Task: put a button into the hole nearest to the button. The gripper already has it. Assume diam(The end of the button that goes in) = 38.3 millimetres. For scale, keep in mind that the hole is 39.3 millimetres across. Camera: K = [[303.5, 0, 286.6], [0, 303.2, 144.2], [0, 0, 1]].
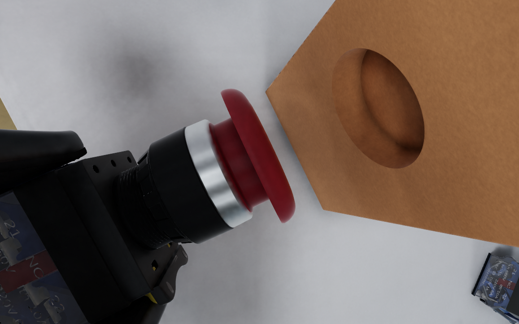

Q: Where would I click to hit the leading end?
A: (271, 148)
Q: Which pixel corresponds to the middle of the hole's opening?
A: (370, 111)
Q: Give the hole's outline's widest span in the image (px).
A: 129
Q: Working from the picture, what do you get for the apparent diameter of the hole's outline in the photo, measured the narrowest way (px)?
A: 79
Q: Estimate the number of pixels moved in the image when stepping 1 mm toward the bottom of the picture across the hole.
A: 3.2
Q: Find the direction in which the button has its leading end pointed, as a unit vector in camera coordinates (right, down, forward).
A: [0.90, -0.42, 0.10]
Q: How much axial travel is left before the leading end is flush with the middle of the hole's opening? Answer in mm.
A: 34.2 mm
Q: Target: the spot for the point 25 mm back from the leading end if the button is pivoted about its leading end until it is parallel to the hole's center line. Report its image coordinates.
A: (182, 192)
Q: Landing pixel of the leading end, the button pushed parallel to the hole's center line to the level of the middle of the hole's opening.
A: (368, 100)
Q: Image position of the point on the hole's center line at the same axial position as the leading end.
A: (276, 160)
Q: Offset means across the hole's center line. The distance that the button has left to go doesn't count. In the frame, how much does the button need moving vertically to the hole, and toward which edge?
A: 3.4 mm, toward the bottom edge
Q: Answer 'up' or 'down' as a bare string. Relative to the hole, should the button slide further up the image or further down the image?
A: down
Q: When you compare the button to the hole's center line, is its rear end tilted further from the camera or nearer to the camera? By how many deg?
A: 13 deg further
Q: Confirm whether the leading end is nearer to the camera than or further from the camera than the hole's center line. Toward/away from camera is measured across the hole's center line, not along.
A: nearer
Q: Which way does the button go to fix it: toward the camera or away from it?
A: Away from the camera, 1.3 mm.
